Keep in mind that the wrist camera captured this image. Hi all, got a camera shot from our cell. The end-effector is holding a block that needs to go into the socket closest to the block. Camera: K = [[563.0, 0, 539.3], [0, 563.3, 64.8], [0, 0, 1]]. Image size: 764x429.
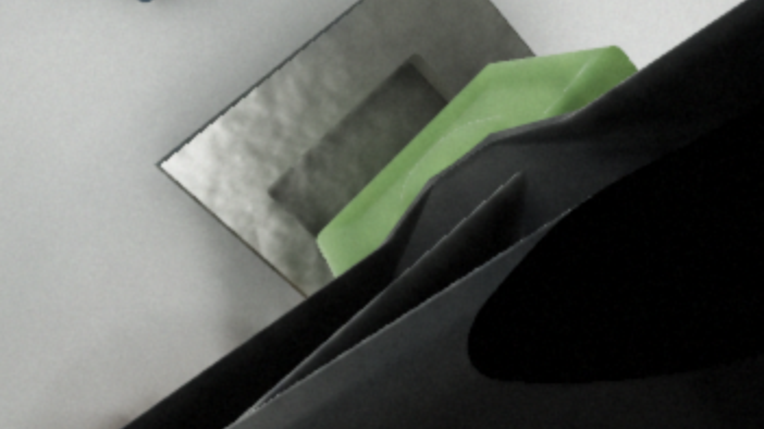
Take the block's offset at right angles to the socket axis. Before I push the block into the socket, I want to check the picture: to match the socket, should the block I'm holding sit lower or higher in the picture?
higher
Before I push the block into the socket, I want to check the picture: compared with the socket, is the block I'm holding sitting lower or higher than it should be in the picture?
lower
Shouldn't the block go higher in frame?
Yes
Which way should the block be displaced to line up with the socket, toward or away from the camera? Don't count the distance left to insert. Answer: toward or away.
toward
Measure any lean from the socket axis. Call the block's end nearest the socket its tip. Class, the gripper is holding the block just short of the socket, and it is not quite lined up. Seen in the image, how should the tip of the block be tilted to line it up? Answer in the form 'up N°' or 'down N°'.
down 6°
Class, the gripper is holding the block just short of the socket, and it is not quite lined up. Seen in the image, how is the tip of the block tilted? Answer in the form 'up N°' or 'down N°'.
up 6°
